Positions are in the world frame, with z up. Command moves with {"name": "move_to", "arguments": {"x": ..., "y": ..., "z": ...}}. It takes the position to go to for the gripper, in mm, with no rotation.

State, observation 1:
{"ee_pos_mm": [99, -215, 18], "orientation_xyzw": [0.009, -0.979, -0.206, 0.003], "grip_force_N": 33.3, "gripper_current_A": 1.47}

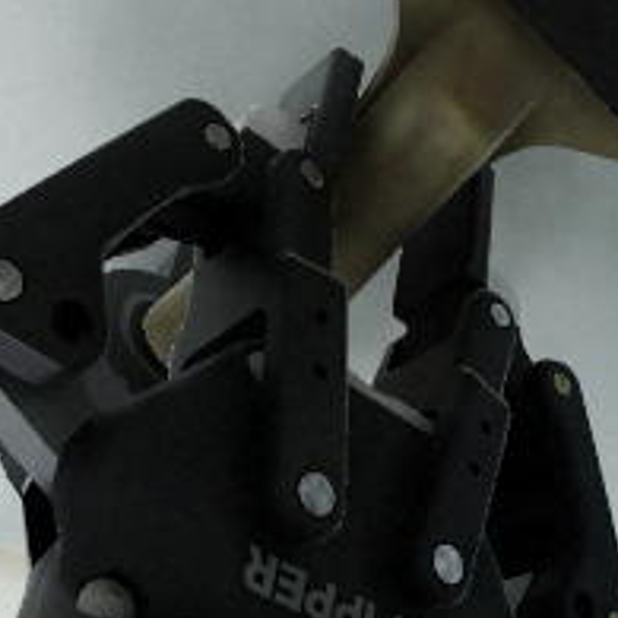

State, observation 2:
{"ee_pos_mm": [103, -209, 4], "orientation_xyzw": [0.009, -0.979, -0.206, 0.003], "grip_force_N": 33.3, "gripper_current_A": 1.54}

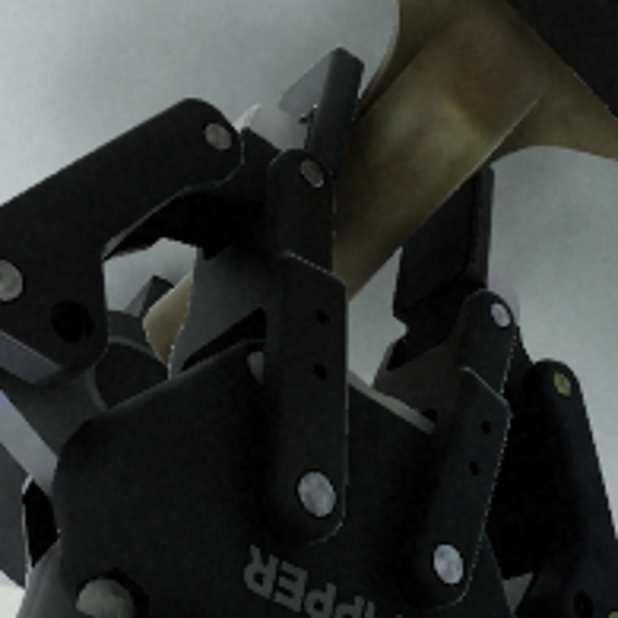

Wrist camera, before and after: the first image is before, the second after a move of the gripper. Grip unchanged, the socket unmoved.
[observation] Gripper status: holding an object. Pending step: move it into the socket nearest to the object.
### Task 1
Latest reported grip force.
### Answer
33.3 N
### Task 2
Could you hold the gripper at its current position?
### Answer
{"name": "move_to", "arguments": {"x": 103, "y": -209, "z": 4}}
